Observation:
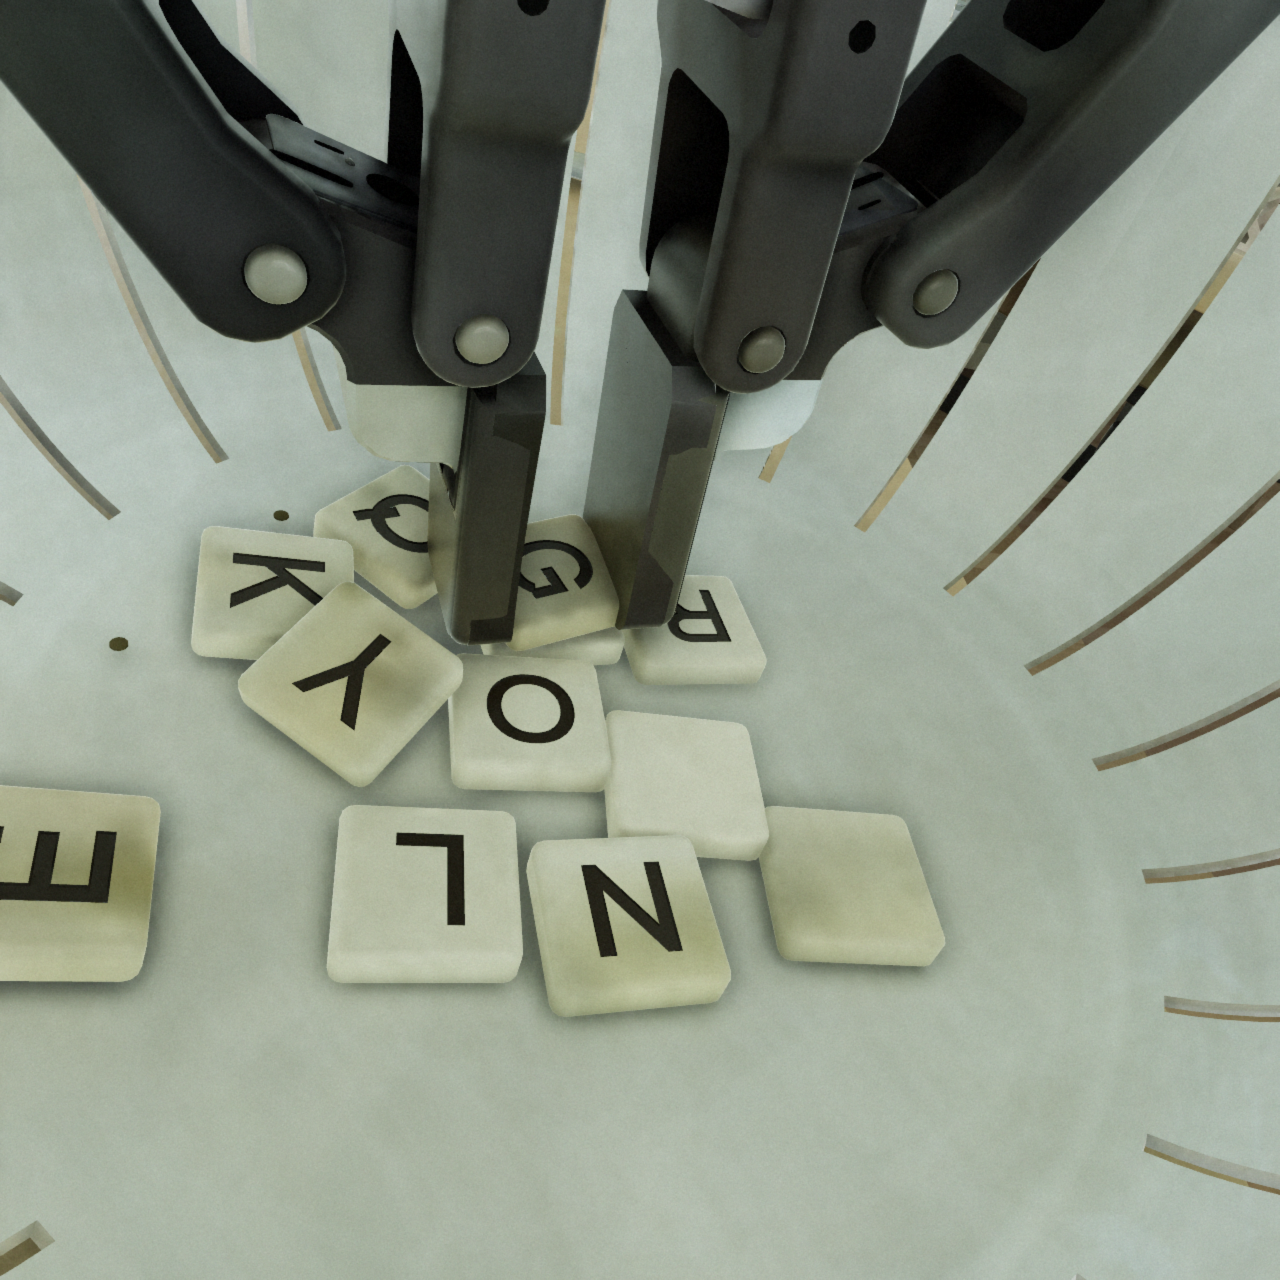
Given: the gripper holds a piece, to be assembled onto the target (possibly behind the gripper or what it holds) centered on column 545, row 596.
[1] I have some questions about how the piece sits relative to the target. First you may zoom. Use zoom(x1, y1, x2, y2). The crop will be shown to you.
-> zoom(410, 410, 750, 750)
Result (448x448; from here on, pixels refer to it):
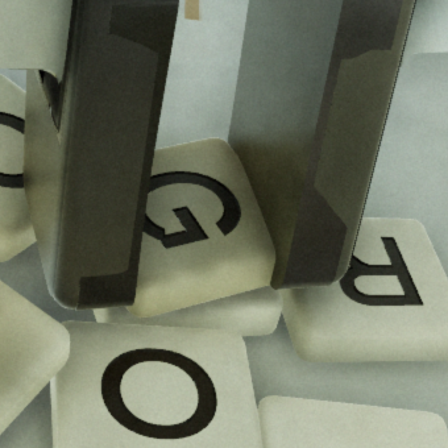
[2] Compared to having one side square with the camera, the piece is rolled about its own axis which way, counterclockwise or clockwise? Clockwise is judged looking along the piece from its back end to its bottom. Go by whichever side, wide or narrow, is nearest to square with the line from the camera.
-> counterclockwise
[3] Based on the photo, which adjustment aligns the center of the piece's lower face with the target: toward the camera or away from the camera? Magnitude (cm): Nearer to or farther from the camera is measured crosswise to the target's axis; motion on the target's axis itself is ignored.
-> away, 0.1 cm
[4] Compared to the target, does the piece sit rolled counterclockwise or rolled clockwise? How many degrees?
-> counterclockwise, 12°
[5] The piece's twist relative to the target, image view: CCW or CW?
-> CCW
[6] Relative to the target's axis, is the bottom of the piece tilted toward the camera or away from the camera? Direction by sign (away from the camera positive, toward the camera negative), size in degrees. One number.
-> 3
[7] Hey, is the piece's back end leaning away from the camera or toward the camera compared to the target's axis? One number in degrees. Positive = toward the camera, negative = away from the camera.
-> 3
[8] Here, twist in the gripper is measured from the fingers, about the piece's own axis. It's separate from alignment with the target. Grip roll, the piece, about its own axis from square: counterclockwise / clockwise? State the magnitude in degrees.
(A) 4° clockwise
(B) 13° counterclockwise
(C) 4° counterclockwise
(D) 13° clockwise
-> B
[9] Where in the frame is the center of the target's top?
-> (178, 246)
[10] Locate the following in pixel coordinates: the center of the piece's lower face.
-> (178, 239)
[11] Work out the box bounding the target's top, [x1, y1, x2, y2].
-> [70, 186, 290, 314]
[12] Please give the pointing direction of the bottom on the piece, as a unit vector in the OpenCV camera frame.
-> [-0.19, 0.69, 0.70]
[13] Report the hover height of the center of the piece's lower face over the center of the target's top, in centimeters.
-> 0.1 cm
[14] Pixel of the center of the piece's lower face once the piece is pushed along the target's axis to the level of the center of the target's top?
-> (175, 248)
